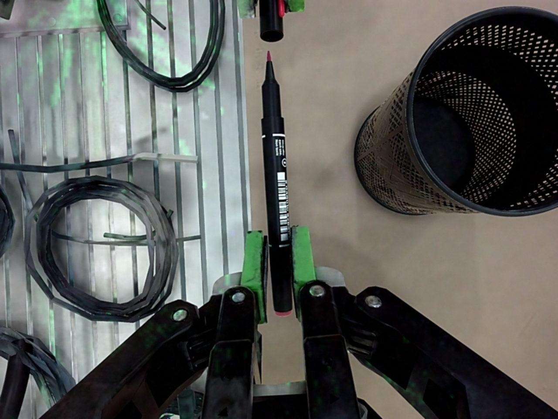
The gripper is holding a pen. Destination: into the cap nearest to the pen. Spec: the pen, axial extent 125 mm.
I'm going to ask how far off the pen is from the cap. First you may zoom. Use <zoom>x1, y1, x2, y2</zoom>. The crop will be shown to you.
<zoom>200, 0, 310, 110</zoom>
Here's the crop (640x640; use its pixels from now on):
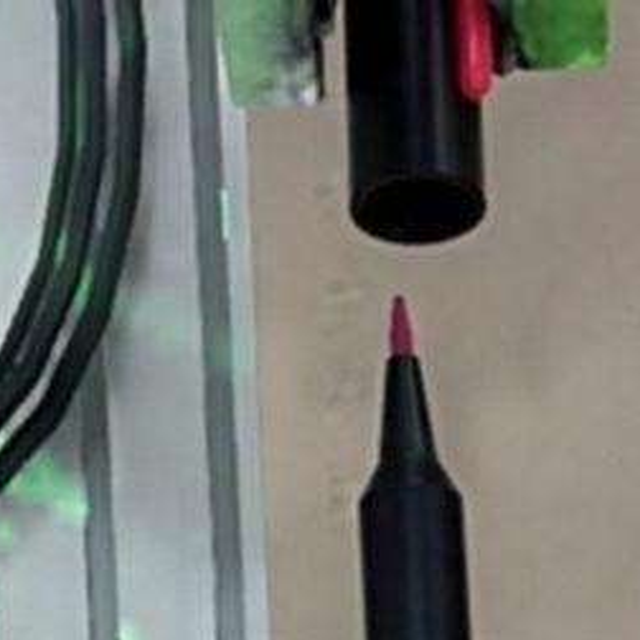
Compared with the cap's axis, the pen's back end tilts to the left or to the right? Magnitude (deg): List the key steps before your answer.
Leading end at (398, 294)
20 mm back along its center line: (413, 553)
If it were straight, that would be at (407, 547)
The difference has a component of 5.3 px to the right
At about 12.58 px/mm, that's 5.3 / 12.58 = 0.4 mm
Its back end leans asin(0.4 / 20) = 1° that way, so its leading end points to the left
Answer: 1° right
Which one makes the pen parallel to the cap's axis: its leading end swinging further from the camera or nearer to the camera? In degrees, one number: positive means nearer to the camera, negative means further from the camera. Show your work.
Leading end at (398, 294)
20 mm back along its center line: (413, 553)
If it were straight, that would be at (407, 547)
The difference has a component of 6.8 px further from the camera
At about 4.52 px/mm, that's 6.8 / 4.52 = 1.5 mm
Its back end leans asin(1.5 / 20) = 4° that way, so its leading end points nearer to the camera
Answer: -4
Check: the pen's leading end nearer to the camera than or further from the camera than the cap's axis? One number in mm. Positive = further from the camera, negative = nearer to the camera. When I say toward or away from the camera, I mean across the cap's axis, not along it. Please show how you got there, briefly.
Leading end at (398, 294), cap at (417, 210)
Gap along the axis ≈ 5.6 mm
Pushed straight in, it lands at (396, 223)
Its miss has a component of 12.7 px further from the camera
Scale that way ≈ 6.83 px/mm
Offset = 12.7 / 6.83 = 1.9 mm
Answer: 1.9
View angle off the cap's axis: 62°
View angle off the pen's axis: 68°
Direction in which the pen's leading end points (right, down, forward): [-0.06, -1.00, -0.07]
